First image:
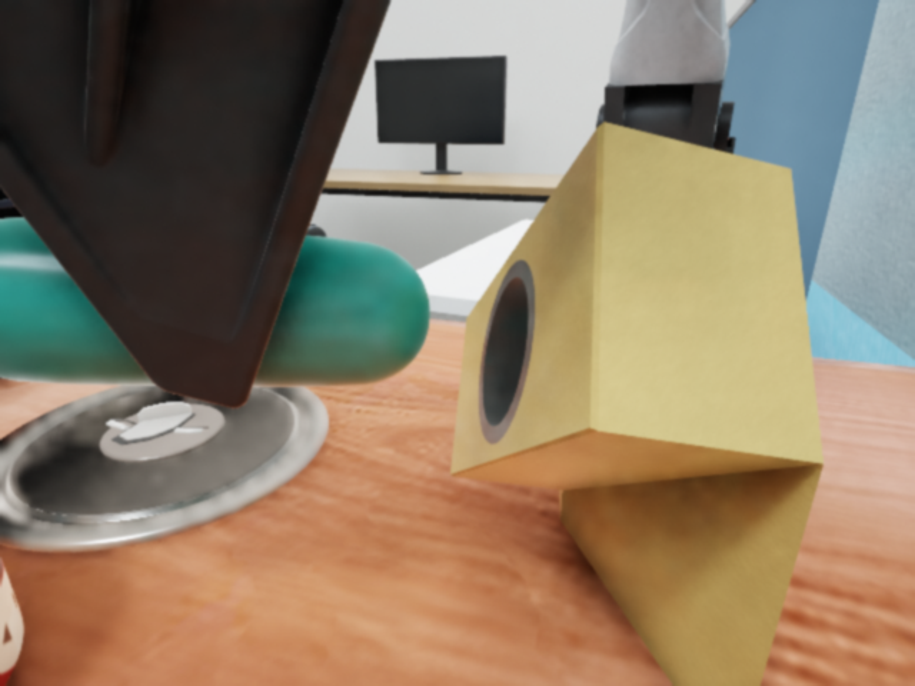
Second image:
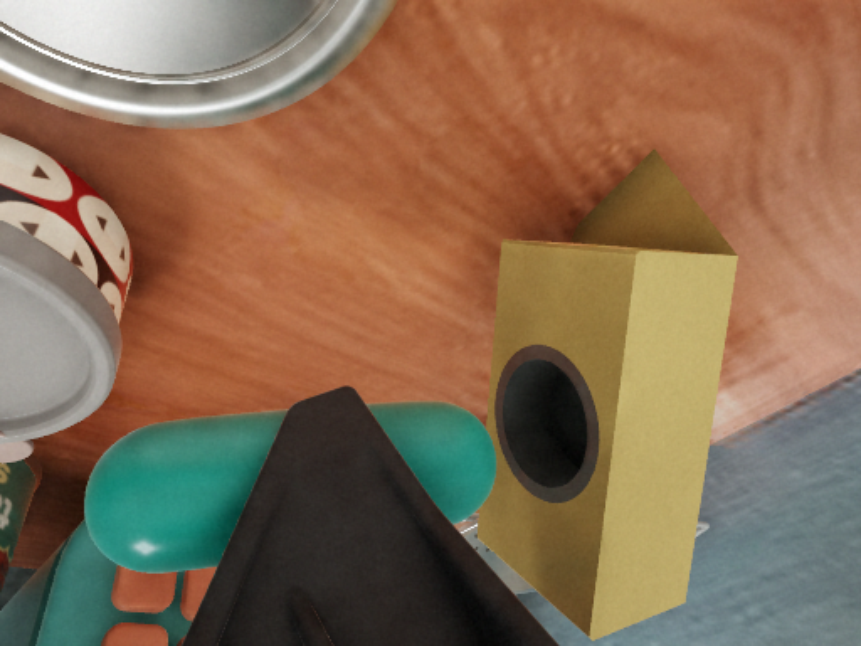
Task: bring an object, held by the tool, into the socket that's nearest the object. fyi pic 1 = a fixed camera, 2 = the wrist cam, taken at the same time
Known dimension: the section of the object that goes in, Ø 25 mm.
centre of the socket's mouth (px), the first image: (502, 351)
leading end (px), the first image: (428, 316)
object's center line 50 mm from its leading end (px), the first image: (113, 303)
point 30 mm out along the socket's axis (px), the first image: (343, 324)
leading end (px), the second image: (489, 456)
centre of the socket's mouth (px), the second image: (540, 422)
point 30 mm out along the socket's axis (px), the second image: (423, 439)
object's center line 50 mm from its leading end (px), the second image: (234, 486)
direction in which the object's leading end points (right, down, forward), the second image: [0.93, -0.03, 0.35]
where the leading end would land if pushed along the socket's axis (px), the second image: (546, 446)
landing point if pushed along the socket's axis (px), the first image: (511, 331)

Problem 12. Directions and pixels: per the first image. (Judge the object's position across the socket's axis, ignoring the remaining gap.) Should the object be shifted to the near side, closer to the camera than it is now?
No

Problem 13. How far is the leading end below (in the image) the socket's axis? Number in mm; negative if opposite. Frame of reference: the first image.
-4

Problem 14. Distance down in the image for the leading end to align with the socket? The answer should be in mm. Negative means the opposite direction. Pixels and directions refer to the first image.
4

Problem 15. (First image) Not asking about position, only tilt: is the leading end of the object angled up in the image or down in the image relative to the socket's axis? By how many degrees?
up, 8°

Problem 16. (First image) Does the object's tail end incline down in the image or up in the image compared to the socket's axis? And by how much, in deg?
down, 8°

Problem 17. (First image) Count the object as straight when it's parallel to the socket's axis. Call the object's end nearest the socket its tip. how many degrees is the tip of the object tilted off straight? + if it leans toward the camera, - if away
-4°
